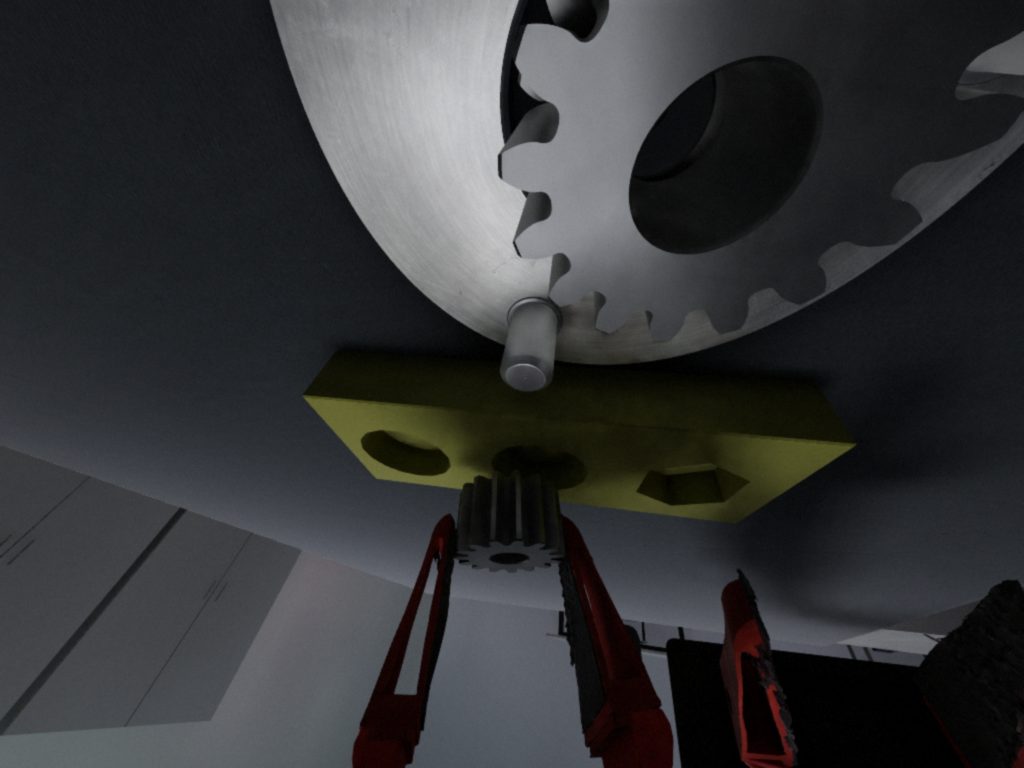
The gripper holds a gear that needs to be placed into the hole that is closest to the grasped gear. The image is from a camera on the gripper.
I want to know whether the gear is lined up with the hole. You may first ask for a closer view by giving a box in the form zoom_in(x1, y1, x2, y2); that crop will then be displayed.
zoom_in(410, 370, 650, 610)
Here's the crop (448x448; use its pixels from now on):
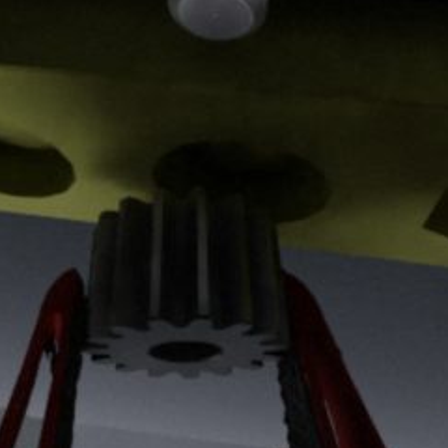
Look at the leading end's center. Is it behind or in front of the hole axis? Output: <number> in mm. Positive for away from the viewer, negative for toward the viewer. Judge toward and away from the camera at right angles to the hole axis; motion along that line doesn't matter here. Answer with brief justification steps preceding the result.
Leading end at (185, 230), hole at (240, 187)
Gap along the axis ≈ 11.0 mm
Pushed straight in, it lands at (192, 187)
Its miss has a component of 7.1 px away from the viewer
Scale that way ≈ 1.82 px/mm
Offset = 7.1 / 1.82 = 3.9 mm
Final answer: 3.9
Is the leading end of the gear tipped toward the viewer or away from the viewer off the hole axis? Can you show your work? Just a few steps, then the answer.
If it were straight, the gear would be seen about 69° from end-on
It's seen about 66° from end-on
Its rear end leans 69 - 66 = 3° toward the viewer, so its leading end points away from the viewer
Final answer: away
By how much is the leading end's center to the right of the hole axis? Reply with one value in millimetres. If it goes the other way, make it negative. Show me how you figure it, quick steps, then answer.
Leading end at (185, 230), hole at (240, 187)
Gap along the axis ≈ 11.0 mm
Pushed straight in, it lands at (192, 187)
Its miss has a component of 47.3 px to the left
Scale that way ≈ 4.11 px/mm
Offset = 47.3 / 4.11 = 11.5 mm
Final answer: -11.5
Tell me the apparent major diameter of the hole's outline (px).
180
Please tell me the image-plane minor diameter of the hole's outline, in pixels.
81
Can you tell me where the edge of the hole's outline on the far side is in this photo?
(233, 222)
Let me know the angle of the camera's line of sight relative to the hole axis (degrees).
64
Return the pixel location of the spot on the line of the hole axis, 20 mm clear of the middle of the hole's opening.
(231, 272)
